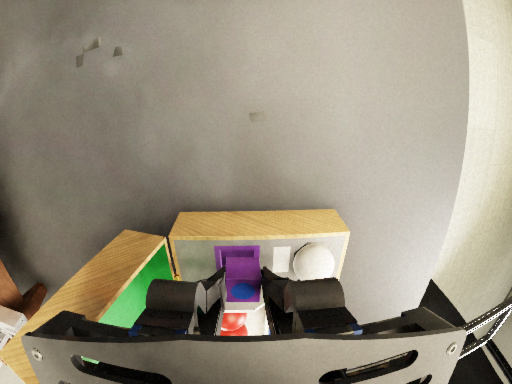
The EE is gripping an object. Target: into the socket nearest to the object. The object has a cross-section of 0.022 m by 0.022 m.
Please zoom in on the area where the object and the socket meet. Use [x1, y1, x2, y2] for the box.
[200, 200, 300, 300]
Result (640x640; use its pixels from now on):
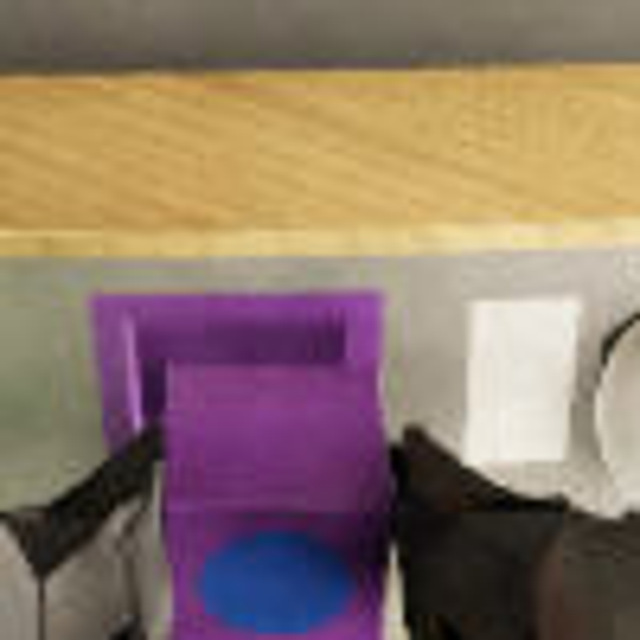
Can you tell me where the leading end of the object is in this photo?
(273, 440)
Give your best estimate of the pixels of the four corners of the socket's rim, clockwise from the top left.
(123, 317), (354, 317), (350, 484), (136, 484)
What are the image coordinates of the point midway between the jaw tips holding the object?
(274, 539)
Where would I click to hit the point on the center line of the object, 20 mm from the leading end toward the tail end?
(275, 571)
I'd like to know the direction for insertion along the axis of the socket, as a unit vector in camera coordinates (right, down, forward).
[-0.04, -0.39, 0.92]
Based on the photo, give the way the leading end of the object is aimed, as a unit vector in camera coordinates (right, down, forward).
[-0.05, -0.39, 0.92]
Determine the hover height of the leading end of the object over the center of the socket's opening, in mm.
10 mm
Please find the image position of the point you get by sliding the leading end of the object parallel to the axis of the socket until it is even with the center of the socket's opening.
(273, 386)
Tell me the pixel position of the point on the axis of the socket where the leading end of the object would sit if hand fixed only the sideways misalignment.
(239, 460)
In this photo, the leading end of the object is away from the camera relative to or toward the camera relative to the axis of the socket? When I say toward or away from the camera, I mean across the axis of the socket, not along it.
toward
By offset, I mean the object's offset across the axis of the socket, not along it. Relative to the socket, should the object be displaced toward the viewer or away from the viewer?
Away from the viewer
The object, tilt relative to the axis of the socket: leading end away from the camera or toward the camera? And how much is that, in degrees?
0°
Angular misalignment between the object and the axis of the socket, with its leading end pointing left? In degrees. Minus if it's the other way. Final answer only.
0
